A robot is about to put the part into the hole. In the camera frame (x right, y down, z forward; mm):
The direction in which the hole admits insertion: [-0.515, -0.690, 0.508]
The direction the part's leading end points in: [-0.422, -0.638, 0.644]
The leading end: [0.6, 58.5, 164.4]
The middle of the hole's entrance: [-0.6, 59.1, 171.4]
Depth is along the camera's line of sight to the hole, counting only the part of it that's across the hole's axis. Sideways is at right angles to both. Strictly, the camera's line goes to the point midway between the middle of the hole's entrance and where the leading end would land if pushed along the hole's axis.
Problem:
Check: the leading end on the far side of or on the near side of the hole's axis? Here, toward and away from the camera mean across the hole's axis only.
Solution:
Near side
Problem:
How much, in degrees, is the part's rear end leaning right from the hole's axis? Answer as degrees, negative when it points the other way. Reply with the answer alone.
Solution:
-4
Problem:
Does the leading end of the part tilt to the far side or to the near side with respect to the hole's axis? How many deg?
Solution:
9° to the far side
